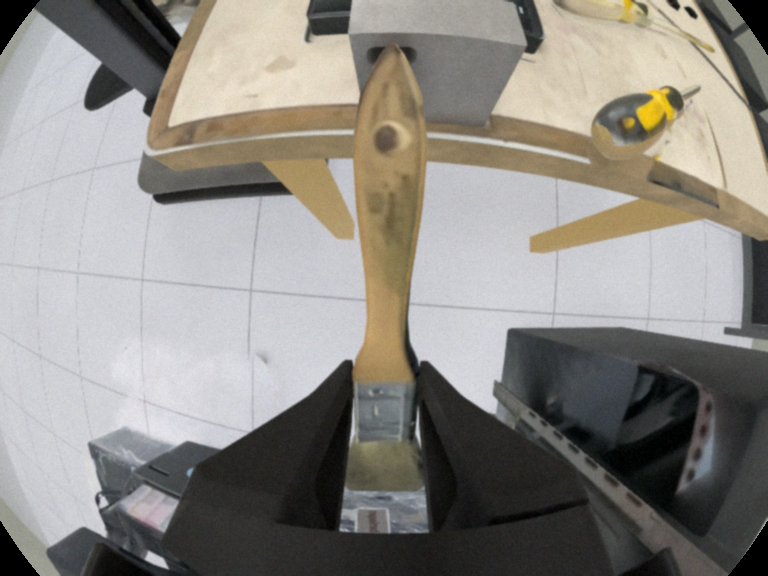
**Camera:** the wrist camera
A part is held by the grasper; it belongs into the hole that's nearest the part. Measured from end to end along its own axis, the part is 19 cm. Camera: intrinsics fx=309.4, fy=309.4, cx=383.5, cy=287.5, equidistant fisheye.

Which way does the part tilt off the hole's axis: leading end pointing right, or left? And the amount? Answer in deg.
0°
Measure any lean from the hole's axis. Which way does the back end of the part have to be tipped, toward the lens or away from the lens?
Toward the lens
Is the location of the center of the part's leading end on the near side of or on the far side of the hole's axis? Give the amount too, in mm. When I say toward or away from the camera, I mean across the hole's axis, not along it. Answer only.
near side, 6.6 mm
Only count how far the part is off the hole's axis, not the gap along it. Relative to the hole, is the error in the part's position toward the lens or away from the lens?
Toward the lens
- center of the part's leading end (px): (392, 45)
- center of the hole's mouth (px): (391, 56)
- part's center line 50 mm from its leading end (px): (390, 194)
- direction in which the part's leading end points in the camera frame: [0.01, -0.95, -0.31]
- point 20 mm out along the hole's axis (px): (391, 101)
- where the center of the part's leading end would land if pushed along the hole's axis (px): (392, 43)
